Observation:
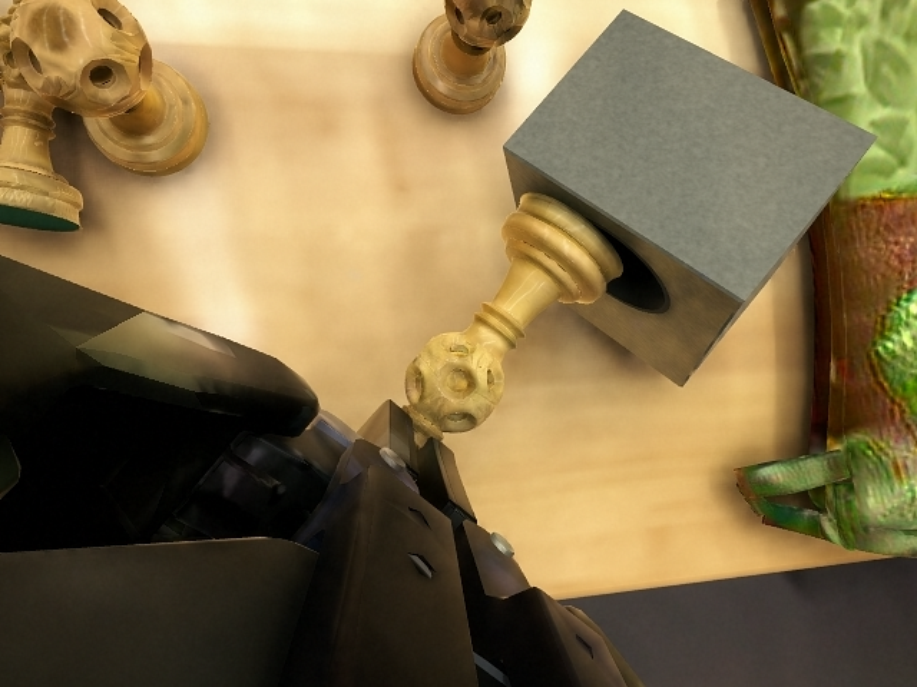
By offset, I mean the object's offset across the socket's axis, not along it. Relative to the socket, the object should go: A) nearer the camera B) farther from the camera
B
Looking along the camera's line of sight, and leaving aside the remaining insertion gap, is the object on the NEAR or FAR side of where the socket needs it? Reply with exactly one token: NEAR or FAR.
NEAR
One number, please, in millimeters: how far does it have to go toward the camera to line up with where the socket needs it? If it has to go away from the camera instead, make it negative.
-1.9 mm
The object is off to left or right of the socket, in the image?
Left
